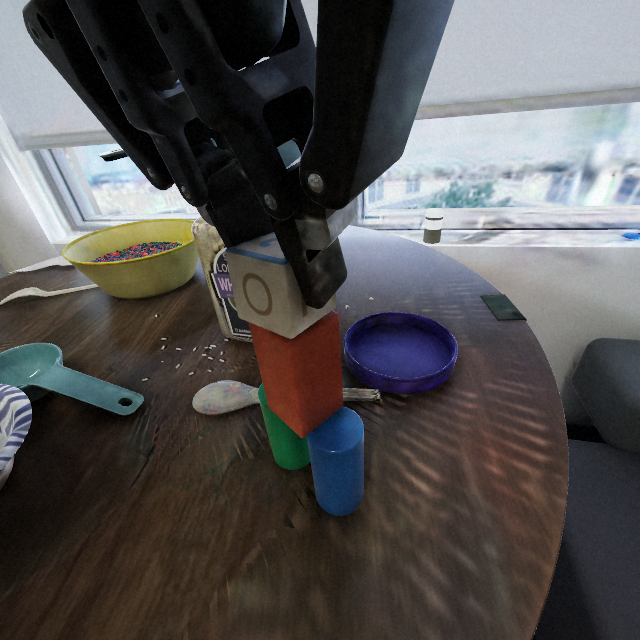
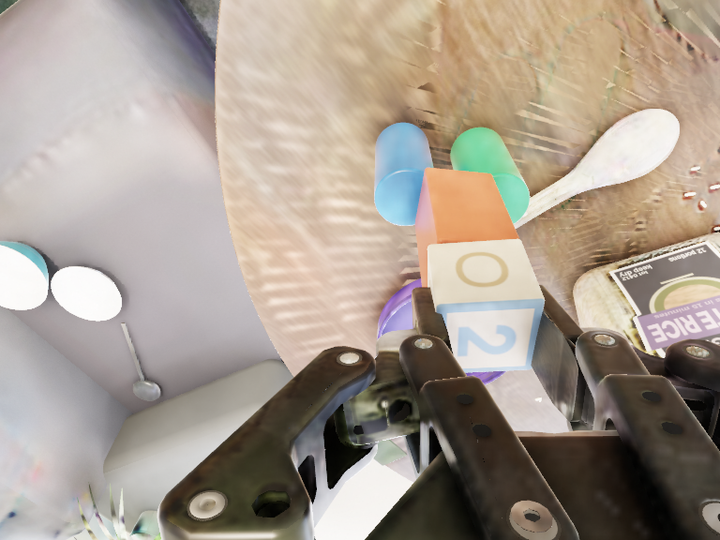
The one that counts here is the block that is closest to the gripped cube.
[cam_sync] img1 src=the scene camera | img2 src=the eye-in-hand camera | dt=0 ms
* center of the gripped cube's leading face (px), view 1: (288, 313)
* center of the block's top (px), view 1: (292, 314)
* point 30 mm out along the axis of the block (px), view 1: (283, 249)
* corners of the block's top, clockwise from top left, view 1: (245, 316), (297, 291), (340, 312), (286, 344)
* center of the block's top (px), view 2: (471, 278)
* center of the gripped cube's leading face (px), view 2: (471, 275)
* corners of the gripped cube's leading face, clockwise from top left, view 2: (426, 242), (521, 236), (512, 305), (427, 310)
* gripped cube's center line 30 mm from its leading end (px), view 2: (487, 339)
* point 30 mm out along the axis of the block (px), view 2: (486, 336)
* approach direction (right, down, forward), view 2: [0.03, -0.58, 0.81]
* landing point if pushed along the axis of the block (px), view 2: (470, 271)
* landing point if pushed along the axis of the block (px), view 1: (289, 318)
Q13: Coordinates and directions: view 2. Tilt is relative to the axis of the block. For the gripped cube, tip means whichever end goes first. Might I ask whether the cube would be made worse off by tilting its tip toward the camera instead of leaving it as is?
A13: Yes
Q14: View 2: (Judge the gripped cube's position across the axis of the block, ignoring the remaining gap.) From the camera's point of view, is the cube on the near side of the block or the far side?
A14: The near side.
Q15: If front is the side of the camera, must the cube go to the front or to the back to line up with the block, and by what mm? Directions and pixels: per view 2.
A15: To the back, 2.9 mm.
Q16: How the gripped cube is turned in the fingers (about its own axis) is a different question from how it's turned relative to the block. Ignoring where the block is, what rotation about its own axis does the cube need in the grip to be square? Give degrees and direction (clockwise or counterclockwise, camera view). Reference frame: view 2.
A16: 3° clockwise
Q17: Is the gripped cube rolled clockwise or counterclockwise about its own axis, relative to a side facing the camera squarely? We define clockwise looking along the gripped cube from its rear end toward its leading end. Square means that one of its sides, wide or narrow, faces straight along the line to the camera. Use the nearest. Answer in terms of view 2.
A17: clockwise
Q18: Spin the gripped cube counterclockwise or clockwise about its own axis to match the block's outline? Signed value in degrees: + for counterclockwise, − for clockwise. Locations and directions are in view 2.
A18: -11
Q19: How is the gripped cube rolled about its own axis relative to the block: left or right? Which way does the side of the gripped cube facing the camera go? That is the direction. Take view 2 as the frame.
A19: left
